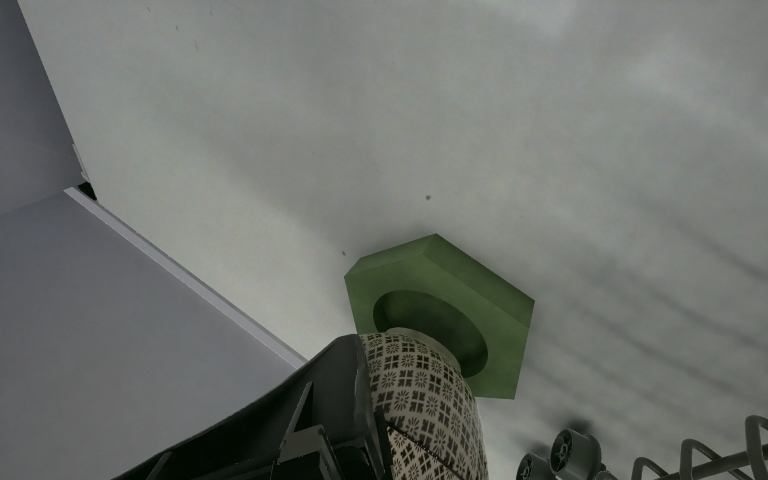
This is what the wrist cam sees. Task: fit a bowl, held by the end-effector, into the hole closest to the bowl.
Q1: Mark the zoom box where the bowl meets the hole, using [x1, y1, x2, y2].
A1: [280, 220, 540, 480]
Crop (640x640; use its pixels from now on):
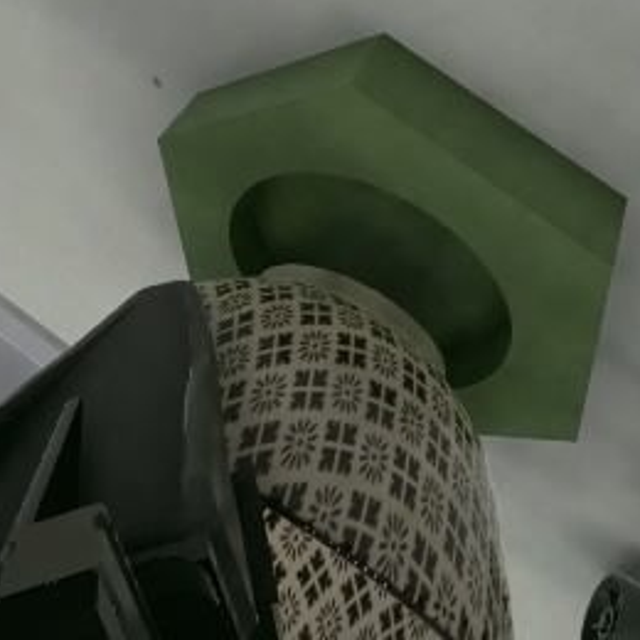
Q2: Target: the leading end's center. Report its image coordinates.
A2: (347, 329)
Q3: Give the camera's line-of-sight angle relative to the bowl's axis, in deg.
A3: 64°
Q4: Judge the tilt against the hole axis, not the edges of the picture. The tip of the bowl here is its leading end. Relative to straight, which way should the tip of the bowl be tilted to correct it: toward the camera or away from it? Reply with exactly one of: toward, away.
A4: away
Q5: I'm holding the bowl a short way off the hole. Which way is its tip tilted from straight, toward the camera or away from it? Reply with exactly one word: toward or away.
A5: toward
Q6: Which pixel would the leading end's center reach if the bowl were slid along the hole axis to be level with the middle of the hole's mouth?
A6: (355, 311)
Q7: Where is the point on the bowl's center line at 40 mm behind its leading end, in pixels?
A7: (278, 475)
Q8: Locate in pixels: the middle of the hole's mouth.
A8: (359, 287)
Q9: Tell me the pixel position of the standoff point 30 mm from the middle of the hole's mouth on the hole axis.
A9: (311, 383)
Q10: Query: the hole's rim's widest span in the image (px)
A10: 311 px
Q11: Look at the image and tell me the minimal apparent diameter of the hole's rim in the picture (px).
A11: 176 px
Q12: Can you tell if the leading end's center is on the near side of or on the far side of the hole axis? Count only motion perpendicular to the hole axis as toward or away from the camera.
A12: far side
